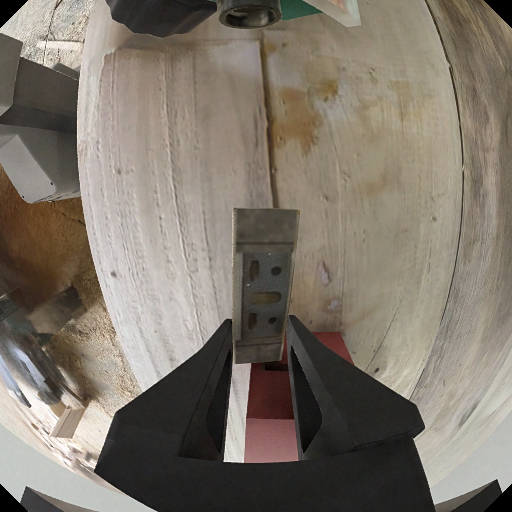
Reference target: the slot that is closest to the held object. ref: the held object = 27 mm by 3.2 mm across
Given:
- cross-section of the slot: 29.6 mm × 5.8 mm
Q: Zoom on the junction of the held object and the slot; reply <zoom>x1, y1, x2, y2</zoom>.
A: <zoom>90, 160, 350, 420</zoom>
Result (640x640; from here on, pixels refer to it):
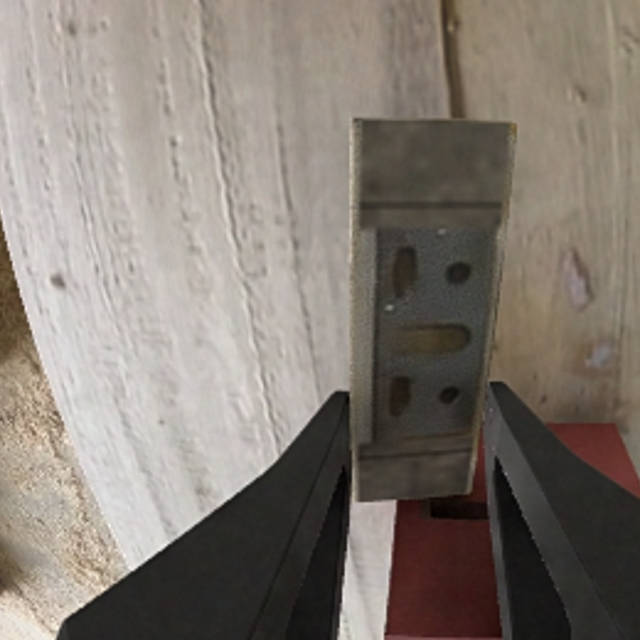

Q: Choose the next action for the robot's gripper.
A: Swing the held object's tail end 4° away from the camera, pivoting on its leading end. Twist it 12° clockwise, as seen from its tail end. Shift the held object 19 mm right. Then push it straight in.

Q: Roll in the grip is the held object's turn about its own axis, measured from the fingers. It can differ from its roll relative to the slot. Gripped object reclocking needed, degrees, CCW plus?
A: -9°

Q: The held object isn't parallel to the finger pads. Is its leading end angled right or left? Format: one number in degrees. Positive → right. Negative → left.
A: -3
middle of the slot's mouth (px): (496, 511)
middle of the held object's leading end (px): (411, 494)
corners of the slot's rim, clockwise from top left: (430, 500), (558, 503), (562, 520), (430, 518)
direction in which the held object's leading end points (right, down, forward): [-0.05, 0.93, 0.36]
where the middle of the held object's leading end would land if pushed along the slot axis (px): (411, 499)
